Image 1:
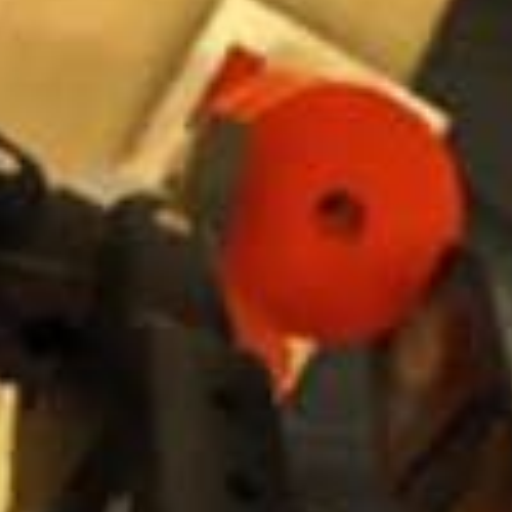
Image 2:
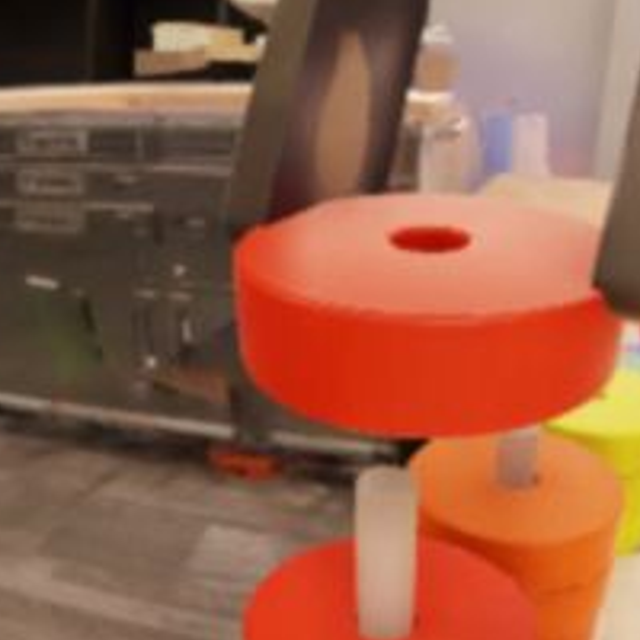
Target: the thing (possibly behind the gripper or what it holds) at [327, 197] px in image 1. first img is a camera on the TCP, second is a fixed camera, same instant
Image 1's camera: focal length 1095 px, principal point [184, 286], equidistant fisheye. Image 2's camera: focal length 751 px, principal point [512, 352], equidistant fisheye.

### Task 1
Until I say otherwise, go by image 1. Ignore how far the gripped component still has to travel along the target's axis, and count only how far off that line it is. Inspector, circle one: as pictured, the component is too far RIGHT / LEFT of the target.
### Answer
Left
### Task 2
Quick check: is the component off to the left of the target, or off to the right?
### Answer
It's off to the left.
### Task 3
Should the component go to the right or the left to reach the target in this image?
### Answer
The right
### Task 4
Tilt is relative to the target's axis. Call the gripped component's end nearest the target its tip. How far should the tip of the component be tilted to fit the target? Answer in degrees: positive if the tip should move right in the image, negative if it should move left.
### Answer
+2.4°
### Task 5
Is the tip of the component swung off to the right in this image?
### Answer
No.
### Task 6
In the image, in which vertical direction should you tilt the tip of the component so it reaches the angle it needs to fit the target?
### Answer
Up
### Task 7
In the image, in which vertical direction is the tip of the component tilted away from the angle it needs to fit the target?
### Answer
Down
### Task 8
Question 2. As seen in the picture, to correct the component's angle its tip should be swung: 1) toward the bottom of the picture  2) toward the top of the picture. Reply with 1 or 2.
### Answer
2
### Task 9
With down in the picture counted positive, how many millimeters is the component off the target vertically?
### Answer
-1.5 mm
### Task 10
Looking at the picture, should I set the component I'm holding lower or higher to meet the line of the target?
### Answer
lower
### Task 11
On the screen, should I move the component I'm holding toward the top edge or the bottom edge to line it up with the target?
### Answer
bottom
